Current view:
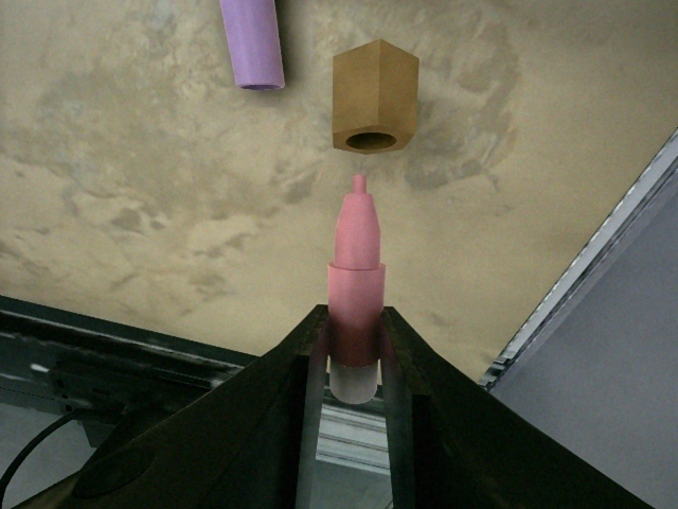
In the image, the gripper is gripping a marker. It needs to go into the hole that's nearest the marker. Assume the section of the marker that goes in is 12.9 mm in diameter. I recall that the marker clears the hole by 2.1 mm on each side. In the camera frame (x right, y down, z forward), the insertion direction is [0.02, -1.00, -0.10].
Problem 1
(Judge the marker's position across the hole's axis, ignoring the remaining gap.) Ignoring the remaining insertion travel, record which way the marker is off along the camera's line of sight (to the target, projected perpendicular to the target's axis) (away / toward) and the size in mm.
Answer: Toward, 3 mm
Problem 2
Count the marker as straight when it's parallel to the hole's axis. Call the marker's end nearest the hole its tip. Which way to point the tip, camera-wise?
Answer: Away from the camera.
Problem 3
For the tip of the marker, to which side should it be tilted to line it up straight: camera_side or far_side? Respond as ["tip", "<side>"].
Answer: ["tip", "far_side"]
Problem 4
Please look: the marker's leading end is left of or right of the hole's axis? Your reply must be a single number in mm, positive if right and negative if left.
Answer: -3
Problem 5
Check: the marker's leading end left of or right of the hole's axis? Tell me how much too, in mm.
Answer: Left, 3 mm
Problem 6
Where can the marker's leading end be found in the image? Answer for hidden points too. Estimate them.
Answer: [359, 173]
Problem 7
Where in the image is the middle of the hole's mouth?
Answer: [370, 142]
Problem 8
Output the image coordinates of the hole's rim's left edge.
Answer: [345, 142]
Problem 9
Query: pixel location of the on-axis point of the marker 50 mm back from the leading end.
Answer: [355, 316]
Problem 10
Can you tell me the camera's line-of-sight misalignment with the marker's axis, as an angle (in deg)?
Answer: 81 deg
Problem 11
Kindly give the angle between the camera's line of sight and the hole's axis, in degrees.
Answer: 72 deg
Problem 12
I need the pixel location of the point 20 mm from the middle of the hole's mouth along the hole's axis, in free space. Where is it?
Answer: [369, 202]
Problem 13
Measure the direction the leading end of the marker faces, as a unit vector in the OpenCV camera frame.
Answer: [0.02, -0.99, -0.15]
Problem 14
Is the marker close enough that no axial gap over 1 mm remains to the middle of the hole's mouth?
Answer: No
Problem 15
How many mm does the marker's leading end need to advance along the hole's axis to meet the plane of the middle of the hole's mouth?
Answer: 11 mm
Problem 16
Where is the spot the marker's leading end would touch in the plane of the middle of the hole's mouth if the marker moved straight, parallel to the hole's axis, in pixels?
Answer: [360, 139]
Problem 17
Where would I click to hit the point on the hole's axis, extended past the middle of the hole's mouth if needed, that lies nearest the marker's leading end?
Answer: [369, 174]
